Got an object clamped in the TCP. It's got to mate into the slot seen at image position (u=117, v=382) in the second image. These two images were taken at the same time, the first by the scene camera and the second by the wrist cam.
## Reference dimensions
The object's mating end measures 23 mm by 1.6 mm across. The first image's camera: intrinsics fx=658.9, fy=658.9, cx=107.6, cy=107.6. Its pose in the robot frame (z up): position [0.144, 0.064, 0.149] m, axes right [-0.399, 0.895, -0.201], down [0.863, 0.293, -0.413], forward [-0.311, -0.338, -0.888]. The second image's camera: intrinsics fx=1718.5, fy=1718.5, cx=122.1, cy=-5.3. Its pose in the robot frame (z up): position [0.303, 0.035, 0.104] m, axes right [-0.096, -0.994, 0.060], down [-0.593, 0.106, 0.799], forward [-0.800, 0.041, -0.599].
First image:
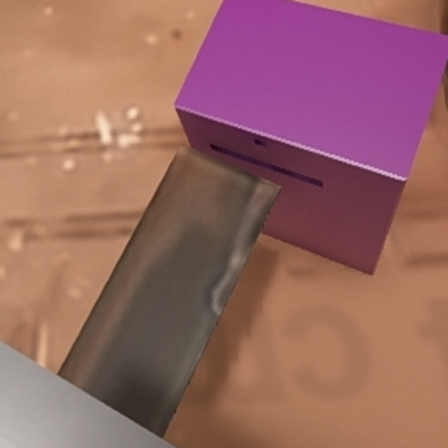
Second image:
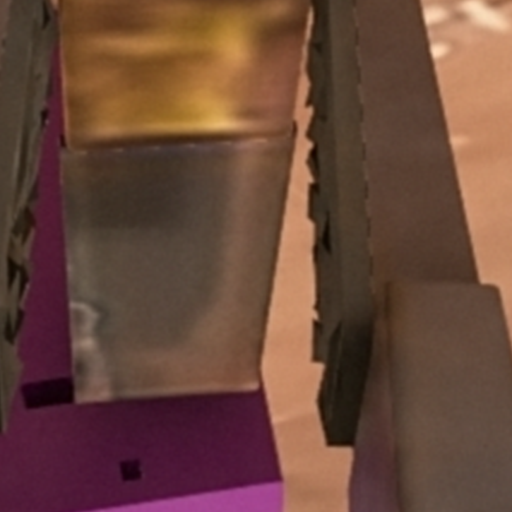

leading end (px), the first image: [229, 165]
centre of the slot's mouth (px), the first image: [264, 164]
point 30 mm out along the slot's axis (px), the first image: [210, 296]
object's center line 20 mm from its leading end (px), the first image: [187, 249]
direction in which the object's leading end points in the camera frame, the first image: [0.48, -0.82, 0.30]
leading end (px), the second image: [166, 391]
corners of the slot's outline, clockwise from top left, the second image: [19, 383], [211, 354], [216, 380], [22, 410]
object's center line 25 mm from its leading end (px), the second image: [170, 304]
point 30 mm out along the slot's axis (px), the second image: [101, 273]
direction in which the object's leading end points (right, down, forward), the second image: [0.00, 0.58, 0.81]
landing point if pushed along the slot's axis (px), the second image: [167, 403]
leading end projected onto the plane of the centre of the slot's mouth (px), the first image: [236, 149]

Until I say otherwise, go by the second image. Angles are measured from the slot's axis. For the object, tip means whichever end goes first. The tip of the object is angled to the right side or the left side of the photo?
It is angled to the left side.

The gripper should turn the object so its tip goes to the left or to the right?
So the tip goes to the right.

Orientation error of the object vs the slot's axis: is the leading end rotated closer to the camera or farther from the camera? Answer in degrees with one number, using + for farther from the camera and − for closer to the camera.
1.4

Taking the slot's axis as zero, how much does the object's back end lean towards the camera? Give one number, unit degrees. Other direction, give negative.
1.4

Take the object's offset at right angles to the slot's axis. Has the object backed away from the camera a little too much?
No

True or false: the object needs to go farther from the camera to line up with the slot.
True

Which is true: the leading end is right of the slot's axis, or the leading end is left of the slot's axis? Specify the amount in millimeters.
6.0 mm right

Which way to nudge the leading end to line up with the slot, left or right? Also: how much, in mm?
6.0 mm left

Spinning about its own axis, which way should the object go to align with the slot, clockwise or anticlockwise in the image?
It should go anticlockwise.

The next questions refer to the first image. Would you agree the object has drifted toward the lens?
Yes

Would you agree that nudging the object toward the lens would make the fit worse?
Yes
